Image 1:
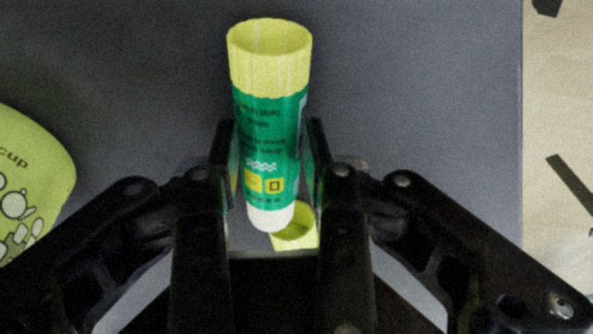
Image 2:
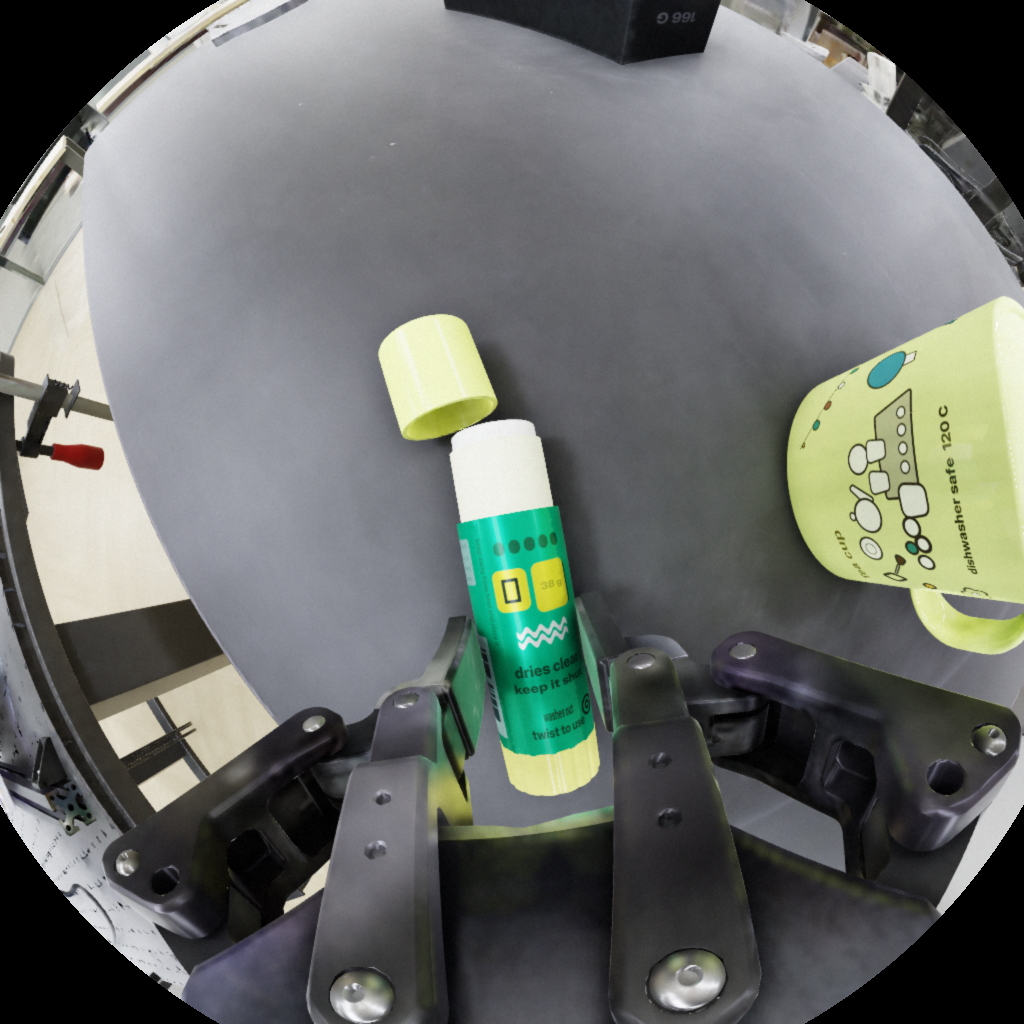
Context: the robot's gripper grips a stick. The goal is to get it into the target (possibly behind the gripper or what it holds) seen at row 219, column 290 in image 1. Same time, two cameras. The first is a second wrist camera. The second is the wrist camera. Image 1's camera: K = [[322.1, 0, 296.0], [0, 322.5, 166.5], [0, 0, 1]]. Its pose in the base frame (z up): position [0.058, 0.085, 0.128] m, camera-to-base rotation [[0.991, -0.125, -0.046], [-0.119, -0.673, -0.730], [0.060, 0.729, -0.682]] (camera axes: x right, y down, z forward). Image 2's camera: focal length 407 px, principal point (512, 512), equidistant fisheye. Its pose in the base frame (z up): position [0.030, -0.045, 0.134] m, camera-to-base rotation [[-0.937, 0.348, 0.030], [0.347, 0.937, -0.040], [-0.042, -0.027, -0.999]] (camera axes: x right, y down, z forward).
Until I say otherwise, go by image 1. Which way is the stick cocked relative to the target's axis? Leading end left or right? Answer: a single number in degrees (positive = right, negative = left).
-9.7

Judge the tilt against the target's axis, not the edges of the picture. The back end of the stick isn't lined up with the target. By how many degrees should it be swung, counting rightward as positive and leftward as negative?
-9.7°
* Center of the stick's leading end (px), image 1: (270, 214)
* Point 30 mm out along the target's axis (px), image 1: (283, 188)
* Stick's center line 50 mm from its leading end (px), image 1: (270, 155)
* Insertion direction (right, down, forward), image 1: [0.12, 0.68, 0.73]
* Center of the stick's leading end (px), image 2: (492, 431)
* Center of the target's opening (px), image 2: (450, 419)
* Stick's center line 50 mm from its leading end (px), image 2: (522, 599)
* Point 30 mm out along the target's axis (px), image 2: (483, 512)
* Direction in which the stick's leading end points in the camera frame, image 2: [-0.18, -0.98, 0.04]
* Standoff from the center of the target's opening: 8.6 mm
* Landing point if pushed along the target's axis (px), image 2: (482, 405)
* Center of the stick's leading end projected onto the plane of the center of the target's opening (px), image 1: (273, 222)

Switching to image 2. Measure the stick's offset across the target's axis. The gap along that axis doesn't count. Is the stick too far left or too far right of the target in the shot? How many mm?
Right, 10.6 mm

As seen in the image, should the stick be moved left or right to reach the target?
Left
